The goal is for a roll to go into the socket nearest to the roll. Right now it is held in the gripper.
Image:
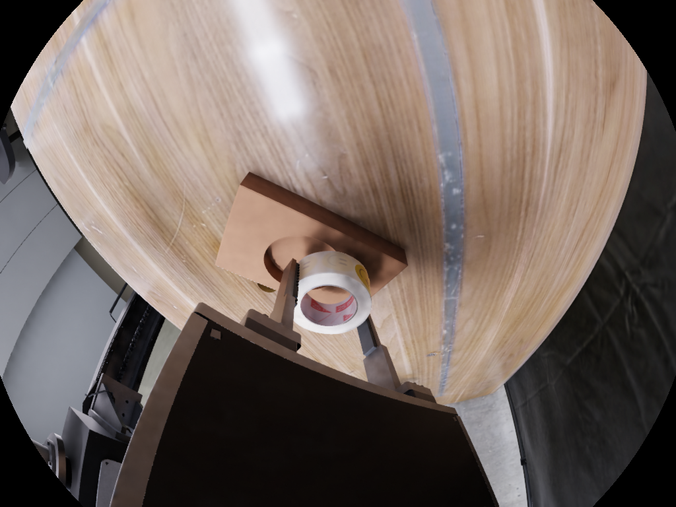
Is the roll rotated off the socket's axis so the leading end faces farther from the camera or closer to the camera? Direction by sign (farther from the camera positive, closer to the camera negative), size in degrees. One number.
12

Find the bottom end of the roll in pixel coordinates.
(330, 283)

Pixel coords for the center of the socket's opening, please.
(302, 265)

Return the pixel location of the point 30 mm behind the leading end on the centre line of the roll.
(328, 307)

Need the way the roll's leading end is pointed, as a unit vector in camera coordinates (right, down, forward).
[0.01, -0.53, 0.85]

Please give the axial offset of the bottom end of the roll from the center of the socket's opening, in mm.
16.1 mm

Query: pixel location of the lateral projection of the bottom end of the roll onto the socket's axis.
(300, 279)

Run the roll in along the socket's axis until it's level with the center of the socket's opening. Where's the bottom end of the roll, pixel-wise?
(331, 269)
